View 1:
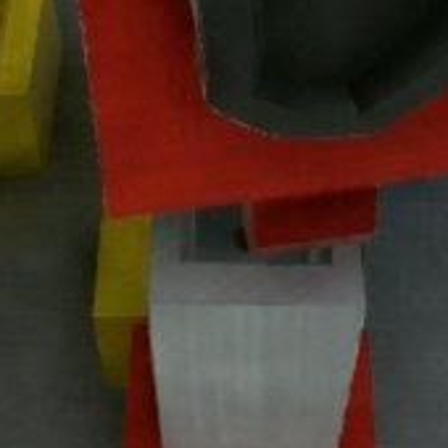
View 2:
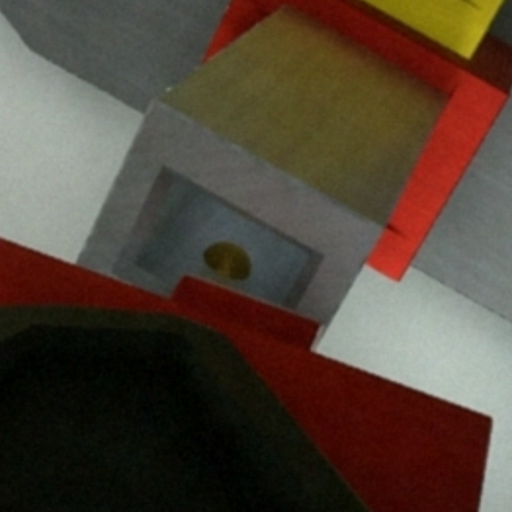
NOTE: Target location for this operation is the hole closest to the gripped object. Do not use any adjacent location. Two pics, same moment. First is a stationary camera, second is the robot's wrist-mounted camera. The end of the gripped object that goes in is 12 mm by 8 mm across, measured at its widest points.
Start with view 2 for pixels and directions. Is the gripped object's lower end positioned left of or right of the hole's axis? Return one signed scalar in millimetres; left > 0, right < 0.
-3.4
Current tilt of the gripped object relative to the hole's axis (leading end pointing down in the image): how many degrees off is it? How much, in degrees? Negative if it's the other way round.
0
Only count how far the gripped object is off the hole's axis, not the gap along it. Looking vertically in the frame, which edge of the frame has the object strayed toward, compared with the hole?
The bottom edge
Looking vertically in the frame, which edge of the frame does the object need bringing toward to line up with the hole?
The top edge
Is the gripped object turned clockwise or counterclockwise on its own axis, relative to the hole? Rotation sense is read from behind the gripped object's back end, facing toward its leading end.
counterclockwise
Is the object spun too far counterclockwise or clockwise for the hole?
Counterclockwise
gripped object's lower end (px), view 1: [304, 234]
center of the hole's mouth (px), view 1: [255, 220]
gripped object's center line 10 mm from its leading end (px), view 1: [311, 172]
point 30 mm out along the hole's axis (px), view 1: [263, 2]
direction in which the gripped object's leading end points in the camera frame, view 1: [0.10, 0.56, 0.82]
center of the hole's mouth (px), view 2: [215, 264]
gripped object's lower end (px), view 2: [253, 317]
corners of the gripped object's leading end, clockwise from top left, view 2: [195, 266], [328, 314], [310, 368], [180, 320]
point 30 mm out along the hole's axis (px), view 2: [67, 450]
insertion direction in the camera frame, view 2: [0.18, -0.30, 0.94]
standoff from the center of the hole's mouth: 0.6 mm
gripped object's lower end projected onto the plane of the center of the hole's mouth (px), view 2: [255, 314]
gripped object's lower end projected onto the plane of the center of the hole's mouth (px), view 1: [304, 238]
